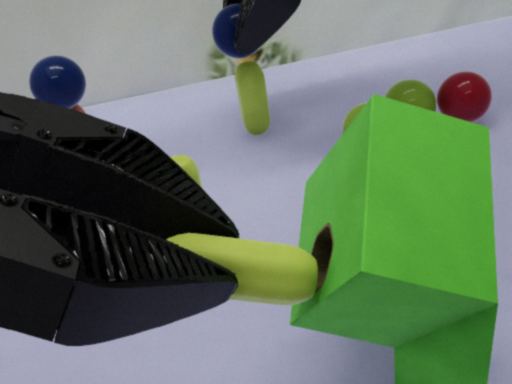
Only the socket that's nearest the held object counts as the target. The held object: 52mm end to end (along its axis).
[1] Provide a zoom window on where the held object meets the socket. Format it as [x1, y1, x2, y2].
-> [180, 200, 360, 380]
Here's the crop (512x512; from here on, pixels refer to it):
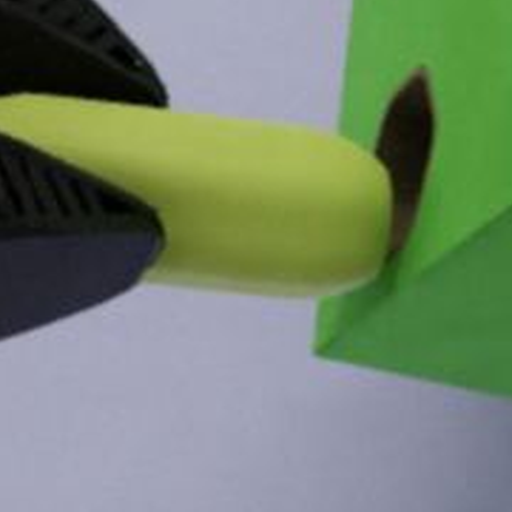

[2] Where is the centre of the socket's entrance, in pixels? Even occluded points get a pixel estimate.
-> [397, 167]

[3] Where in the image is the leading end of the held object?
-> [380, 222]

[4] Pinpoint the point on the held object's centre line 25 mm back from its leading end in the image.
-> [175, 198]

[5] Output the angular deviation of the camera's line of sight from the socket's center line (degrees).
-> 72.8°

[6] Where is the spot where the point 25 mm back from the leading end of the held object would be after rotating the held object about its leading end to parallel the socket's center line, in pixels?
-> [181, 177]

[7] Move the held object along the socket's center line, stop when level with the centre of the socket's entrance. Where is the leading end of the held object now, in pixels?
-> [393, 225]

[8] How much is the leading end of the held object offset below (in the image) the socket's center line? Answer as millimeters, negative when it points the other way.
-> 7.0

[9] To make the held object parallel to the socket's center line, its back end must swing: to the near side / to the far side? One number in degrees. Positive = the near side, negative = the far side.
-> 4.7

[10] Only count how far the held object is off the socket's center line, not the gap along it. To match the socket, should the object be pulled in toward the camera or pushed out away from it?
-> Pushed out

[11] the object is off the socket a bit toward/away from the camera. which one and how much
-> toward, 3.6 mm

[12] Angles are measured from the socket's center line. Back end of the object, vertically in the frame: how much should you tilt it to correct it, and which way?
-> 6.2°, up
